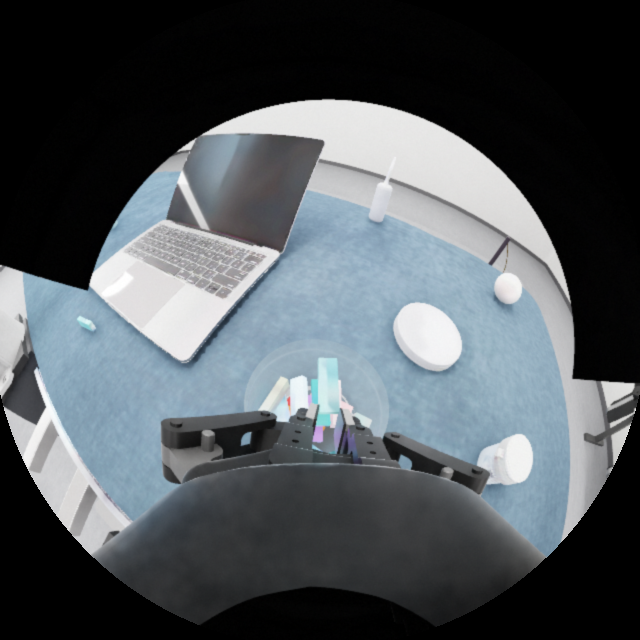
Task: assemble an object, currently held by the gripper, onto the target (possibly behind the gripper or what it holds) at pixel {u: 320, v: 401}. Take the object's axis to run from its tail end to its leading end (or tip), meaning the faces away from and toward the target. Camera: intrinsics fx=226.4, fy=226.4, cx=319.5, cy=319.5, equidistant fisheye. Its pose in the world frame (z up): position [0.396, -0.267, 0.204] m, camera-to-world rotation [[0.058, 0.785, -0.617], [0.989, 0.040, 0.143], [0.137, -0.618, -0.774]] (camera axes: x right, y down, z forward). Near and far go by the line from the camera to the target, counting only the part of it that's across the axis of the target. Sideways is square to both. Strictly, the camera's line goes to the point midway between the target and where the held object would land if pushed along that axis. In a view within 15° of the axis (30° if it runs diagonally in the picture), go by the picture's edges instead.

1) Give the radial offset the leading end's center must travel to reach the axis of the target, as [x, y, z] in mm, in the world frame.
[2.1, -1.0, 0.0]

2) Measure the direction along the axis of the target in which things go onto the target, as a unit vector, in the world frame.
[0.00, 0.00, -1.00]

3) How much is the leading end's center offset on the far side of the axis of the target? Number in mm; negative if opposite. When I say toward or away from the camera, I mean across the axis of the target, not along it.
+2

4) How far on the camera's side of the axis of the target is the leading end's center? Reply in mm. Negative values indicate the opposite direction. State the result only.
-2

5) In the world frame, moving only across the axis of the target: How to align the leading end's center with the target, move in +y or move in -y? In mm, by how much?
-y, 1 mm

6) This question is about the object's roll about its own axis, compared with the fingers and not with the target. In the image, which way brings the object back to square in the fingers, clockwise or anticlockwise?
clockwise

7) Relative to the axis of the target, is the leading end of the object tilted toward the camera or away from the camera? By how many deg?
Away, 5.6°

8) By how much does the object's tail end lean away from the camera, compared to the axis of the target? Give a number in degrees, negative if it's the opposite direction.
-5.6

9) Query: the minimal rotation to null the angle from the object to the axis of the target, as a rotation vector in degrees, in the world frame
[-3, -5, 0]
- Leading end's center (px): (327, 386)
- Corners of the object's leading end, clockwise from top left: (317, 361), (335, 361), (338, 414), (318, 414)
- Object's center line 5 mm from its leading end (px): (328, 385)
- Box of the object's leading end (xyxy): [317, 361, 338, 414]
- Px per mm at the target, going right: 1.2
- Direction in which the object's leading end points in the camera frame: [-0.10, 0.55, 0.83]

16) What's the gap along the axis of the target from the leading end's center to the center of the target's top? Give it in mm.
Can't tell exactly at this size: probably 24 to 44 mm. A closer look would help.
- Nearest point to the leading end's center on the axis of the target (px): (326, 389)
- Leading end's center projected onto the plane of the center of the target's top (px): (321, 399)
